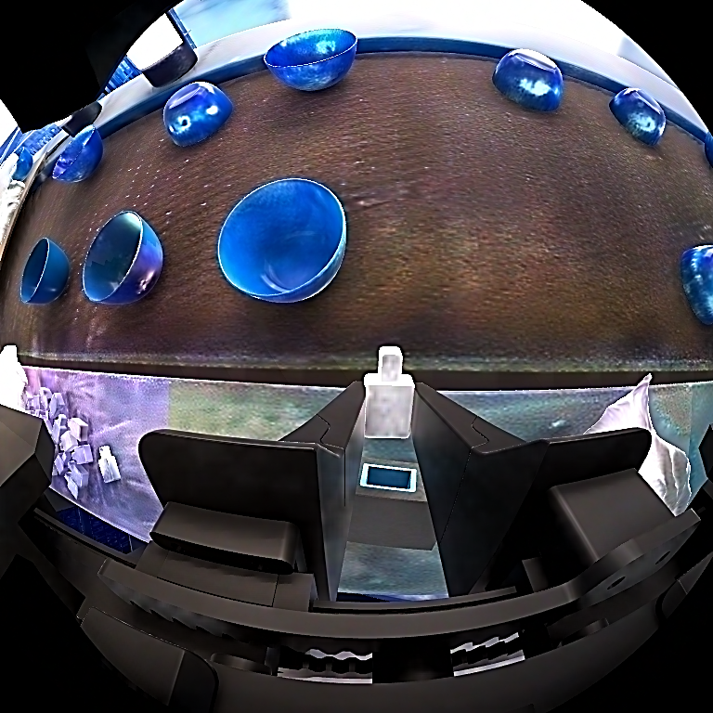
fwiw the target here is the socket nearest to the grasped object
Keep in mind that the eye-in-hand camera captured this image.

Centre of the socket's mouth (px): (388, 477)
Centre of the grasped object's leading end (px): (385, 432)
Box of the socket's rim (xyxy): [365, 466, 411, 489]
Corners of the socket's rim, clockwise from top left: (368, 466), (411, 470), (410, 489), (365, 484)
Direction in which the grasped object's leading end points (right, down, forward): [-0.02, 0.95, 0.30]
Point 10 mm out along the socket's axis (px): (391, 461)
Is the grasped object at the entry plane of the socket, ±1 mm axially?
No
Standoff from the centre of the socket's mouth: 22.2 mm
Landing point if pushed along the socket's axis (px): (380, 470)
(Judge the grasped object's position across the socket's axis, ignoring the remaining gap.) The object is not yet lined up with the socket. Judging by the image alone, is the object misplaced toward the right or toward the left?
Toward the left
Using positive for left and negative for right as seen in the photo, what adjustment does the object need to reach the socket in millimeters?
-3.8 mm
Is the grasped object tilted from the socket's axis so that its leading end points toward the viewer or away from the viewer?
Toward
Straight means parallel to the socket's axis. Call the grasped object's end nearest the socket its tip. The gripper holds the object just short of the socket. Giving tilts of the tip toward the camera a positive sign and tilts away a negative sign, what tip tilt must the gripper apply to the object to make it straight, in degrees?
-10.9°
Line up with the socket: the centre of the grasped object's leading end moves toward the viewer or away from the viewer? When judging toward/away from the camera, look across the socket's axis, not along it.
Toward
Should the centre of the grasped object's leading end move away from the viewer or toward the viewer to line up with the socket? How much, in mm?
Toward, 3.0 mm
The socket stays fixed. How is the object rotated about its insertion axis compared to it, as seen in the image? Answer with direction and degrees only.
counterclockwise 7.2 degrees
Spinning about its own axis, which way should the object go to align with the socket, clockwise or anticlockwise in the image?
It should go clockwise.
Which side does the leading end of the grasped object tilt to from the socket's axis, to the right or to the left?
Right
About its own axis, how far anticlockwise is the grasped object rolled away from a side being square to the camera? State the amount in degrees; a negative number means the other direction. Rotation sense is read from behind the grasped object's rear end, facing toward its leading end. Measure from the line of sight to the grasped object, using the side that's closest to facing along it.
5.3
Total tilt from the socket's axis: 11.2°
